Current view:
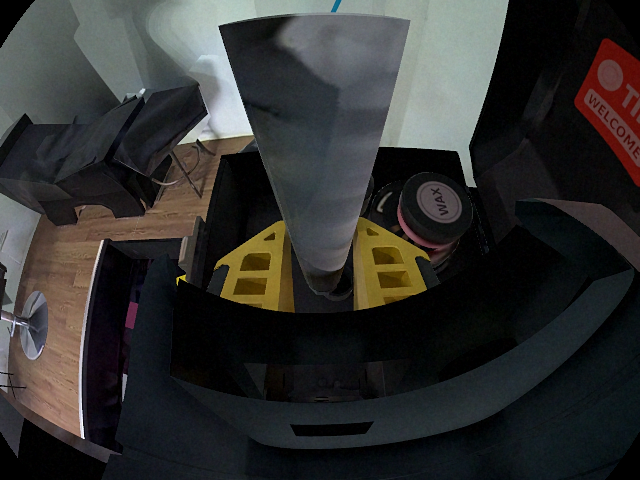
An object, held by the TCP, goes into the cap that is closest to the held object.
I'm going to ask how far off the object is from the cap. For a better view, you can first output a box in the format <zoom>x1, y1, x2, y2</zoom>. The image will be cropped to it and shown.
<zoom>260, 230, 380, 350</zoom>
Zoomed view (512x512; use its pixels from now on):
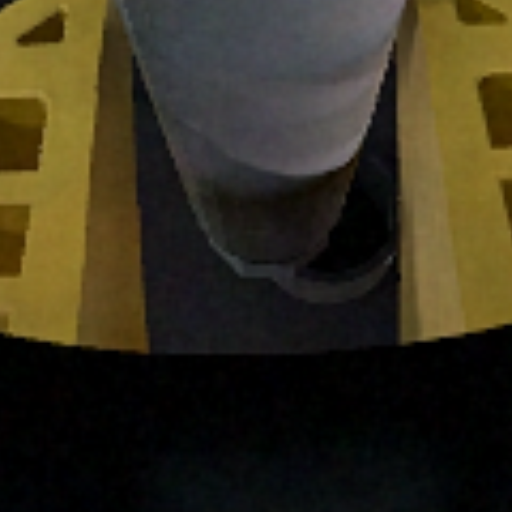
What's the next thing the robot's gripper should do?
Move the object 10.2 mm right and 4.6 mm farther from the camera. Then guide it straight in.
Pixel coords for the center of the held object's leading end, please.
(269, 220)
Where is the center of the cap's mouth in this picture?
(330, 209)
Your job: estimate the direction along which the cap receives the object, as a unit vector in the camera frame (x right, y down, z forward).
[0.03, 0.43, 0.90]
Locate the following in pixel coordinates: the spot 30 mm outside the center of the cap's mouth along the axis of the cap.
(337, 149)
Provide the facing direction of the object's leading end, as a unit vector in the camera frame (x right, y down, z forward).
[0.02, 0.42, 0.91]
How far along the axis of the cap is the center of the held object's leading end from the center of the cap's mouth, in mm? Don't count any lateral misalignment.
Can't tell exactly at this size: about 0 to 13 mm. A closer look would help.
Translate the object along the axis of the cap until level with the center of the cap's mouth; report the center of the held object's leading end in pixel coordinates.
(269, 232)
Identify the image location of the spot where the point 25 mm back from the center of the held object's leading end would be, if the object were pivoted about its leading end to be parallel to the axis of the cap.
(266, 171)
